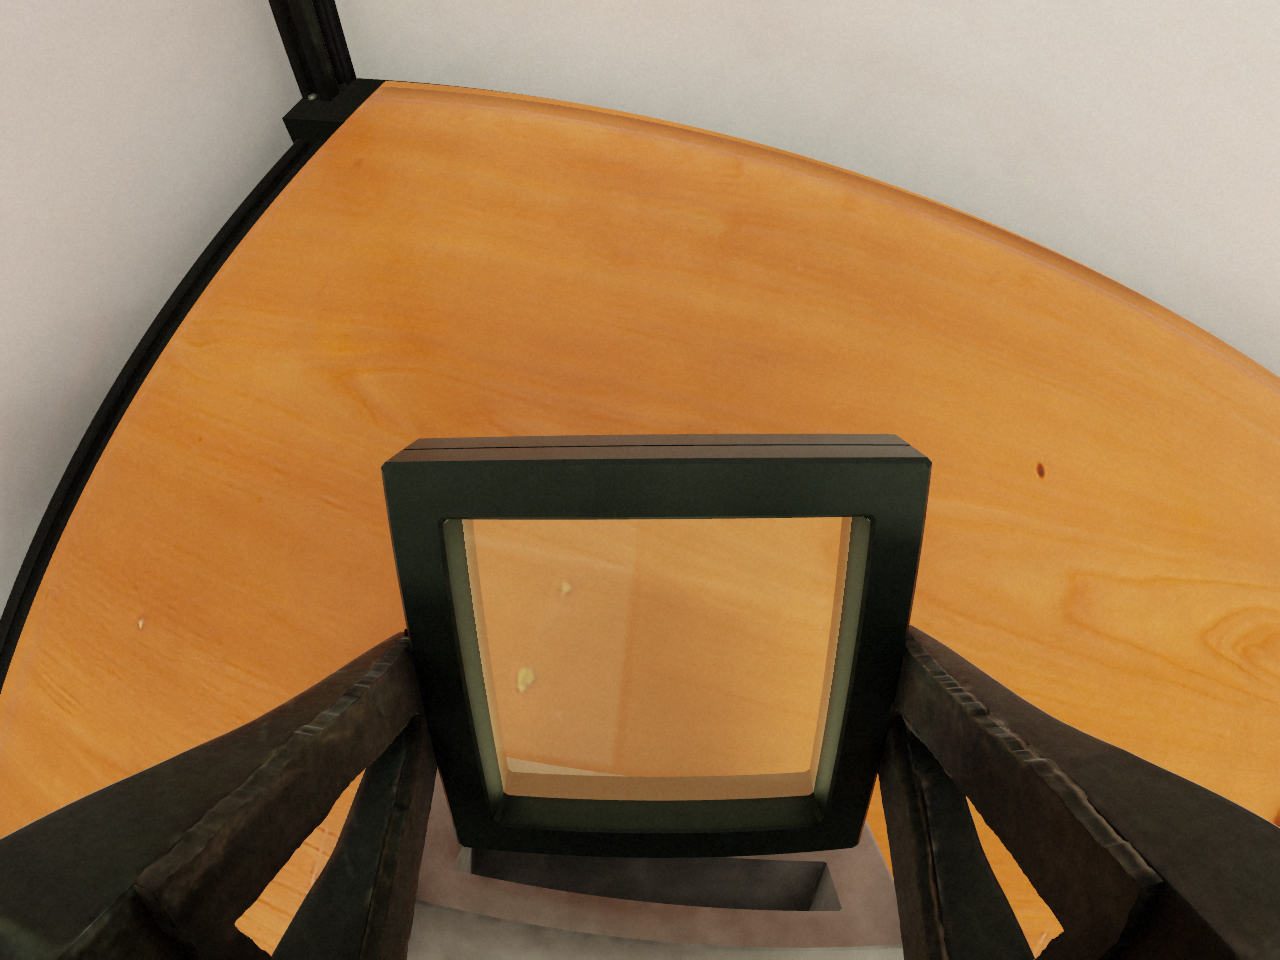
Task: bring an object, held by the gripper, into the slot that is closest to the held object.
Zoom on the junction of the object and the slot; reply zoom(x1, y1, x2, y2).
zoom(330, 340, 950, 960)
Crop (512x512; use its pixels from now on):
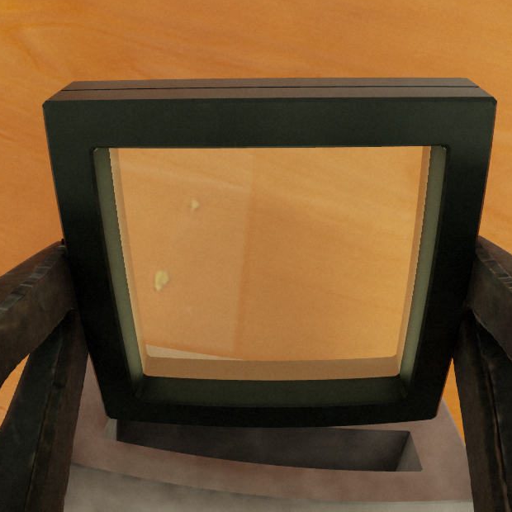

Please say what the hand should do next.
Swing the object's back end 7 degrees right and 11 degrees away from the camera, pivoting on its leading end. Then push it straight in.
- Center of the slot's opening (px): (265, 442)
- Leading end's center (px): (271, 406)
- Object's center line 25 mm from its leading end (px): (270, 319)
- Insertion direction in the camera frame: [-0.13, 0.98, 0.13]
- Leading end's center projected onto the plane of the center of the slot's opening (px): (263, 443)
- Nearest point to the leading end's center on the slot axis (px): (272, 404)
